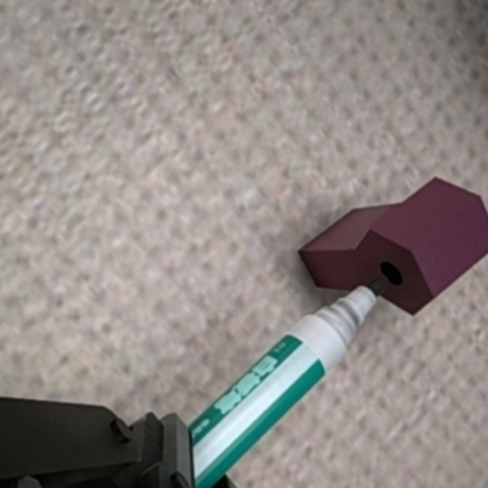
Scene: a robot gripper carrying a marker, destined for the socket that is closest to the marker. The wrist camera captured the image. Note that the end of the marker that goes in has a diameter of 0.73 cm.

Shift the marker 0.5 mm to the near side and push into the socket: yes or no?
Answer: No. That move goes the wrong way. Tilt the marker's rear end 4.4° toward the top of the picture, pivoting on its leading end. Shift the marker 0.5 mm to the far side. Then guide it straight in.
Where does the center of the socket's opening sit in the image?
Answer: (391, 273)
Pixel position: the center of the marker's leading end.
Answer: (385, 277)
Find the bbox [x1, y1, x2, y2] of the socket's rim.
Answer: [380, 261, 402, 285]
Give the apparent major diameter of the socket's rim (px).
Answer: 29 px
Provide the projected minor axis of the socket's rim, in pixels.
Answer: 15 px
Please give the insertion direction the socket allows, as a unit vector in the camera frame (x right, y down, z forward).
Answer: [0.77, -0.59, 0.26]
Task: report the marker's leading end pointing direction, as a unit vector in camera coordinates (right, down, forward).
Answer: [0.72, -0.64, 0.27]
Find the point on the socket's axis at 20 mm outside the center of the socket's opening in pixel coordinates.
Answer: (343, 312)
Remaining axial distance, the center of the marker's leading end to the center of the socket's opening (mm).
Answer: 2.7 mm
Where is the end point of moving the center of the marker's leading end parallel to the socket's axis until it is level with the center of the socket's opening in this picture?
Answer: (391, 272)
